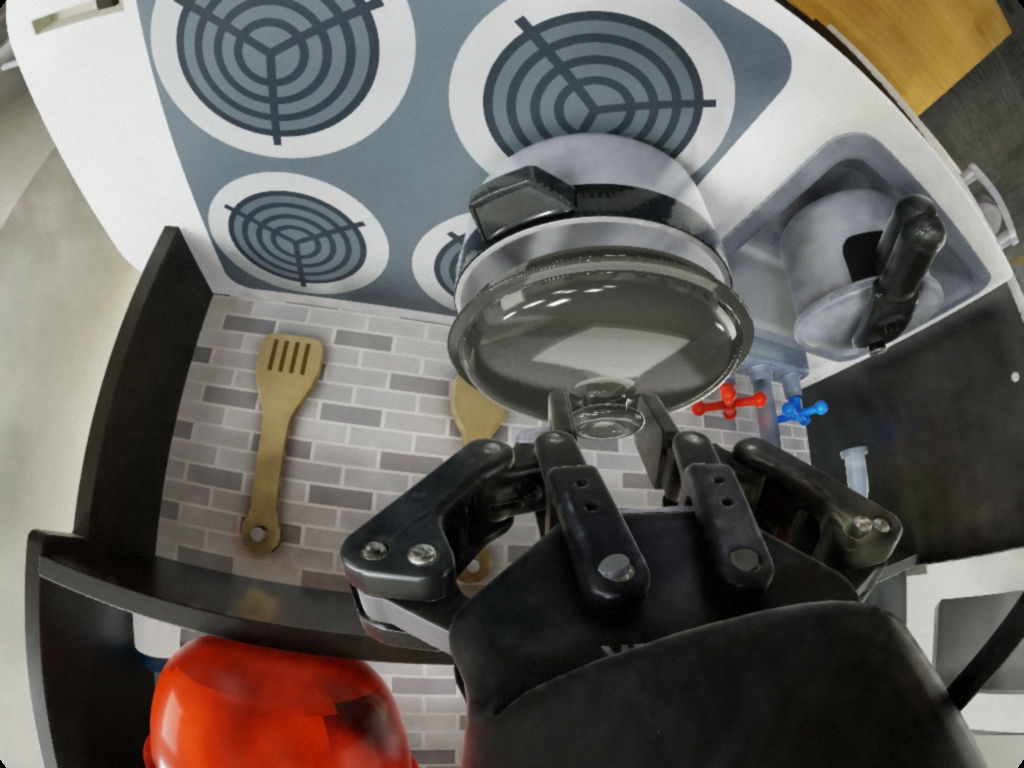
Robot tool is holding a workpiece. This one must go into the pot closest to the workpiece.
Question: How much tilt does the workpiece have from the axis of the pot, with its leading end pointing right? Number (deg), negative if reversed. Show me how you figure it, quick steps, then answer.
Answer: Leading end at (600, 339)
30 mm back along its center line: (604, 407)
If it were straight, that would be at (604, 408)
The difference has a component of 0.7 px right
At about 2.6 px/mm, that's 0.7 / 2.6 = 0.3 mm
Its tail end leans asin(0.3 / 30) = 1° that way, so its leading end points left
=> -1

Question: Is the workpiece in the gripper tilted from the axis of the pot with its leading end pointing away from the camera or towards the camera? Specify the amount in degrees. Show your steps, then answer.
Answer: If it were straight, the workpiece would be seen about 63° from end-on
It's seen about 59° from end-on
Its tail end leans 63 - 59 = 4° towards the camera, so its leading end points away from the camera
=> away, 4°

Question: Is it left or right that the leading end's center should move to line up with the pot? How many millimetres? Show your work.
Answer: Leading end at (600, 339), pot at (594, 312)
Gap along the axis ≈ 18.0 mm
Pushed straight in, it lands at (598, 301)
Its miss has a component of 4.3 px right
Scale that way ≈ 2.28 px/mm
Offset = 4.3 / 2.28 = 1.9 mm
=> left, 1.9 mm

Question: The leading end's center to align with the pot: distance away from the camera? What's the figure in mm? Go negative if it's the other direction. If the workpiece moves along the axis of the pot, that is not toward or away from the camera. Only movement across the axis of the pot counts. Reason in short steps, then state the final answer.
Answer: Leading end at (600, 339), pot at (594, 312)
Gap along the axis ≈ 18.0 mm
Pushed straight in, it lands at (598, 301)
Its miss has a component of 9.9 px towards the camera
Scale that way ≈ 1.18 px/mm
Offset = 9.9 / 1.18 = 8.4 mm
=> 8.4

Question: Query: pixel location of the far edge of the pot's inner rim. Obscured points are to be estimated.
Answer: (598, 364)

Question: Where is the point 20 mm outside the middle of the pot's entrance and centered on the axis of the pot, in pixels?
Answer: (596, 352)

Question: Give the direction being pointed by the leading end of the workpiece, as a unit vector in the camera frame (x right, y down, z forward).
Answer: [0.04, -0.90, 0.43]
